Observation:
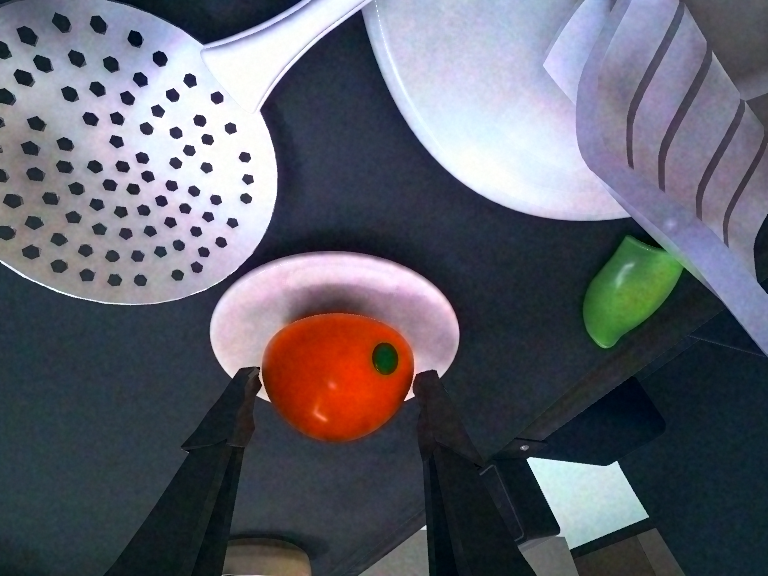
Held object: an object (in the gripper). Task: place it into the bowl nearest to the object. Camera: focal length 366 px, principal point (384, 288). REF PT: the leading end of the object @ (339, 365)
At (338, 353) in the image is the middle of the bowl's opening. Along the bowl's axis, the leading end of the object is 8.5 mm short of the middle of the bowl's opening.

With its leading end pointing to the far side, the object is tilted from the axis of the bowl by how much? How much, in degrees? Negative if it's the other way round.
1
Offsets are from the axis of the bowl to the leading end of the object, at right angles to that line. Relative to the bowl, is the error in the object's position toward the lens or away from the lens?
Toward the lens
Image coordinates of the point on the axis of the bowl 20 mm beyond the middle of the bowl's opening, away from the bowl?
(336, 396)
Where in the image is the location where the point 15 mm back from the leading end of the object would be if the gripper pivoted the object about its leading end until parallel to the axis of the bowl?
(338, 400)
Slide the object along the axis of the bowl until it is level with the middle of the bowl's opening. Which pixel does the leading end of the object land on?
(340, 348)
